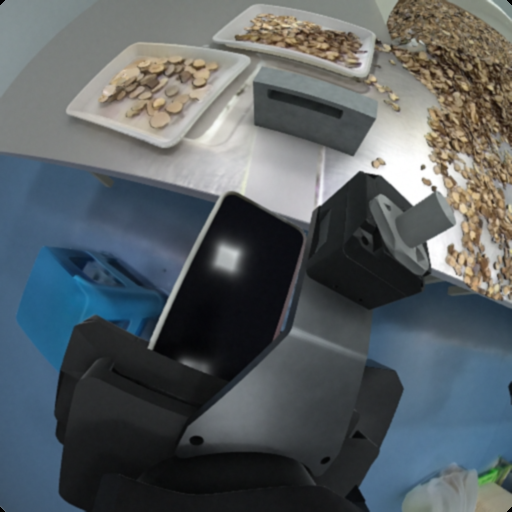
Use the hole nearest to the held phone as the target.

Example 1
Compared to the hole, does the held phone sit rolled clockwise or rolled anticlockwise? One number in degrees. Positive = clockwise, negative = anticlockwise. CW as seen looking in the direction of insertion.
19

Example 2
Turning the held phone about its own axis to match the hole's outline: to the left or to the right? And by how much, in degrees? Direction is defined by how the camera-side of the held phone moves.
19° left

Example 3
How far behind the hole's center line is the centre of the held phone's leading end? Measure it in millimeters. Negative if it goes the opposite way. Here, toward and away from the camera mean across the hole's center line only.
0.1

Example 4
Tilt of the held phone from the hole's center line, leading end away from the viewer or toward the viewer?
away

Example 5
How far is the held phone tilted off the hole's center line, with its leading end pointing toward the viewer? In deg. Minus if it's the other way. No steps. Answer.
-15

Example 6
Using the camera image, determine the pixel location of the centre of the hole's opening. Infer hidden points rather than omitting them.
(304, 103)

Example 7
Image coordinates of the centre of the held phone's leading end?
(267, 212)

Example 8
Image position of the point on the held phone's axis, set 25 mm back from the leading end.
(257, 236)

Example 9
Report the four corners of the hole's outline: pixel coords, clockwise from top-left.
(267, 88), (344, 110), (340, 119), (267, 98)

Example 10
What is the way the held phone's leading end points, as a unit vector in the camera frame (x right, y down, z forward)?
[0.33, -0.85, 0.41]

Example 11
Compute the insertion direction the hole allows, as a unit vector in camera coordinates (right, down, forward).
[0.33, -0.93, 0.17]

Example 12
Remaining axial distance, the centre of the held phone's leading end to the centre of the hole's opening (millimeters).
133.7 mm

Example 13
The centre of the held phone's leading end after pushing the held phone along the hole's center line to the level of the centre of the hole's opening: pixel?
(306, 103)

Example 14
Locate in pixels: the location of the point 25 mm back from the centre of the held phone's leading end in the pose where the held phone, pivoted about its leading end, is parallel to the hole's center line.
(257, 239)
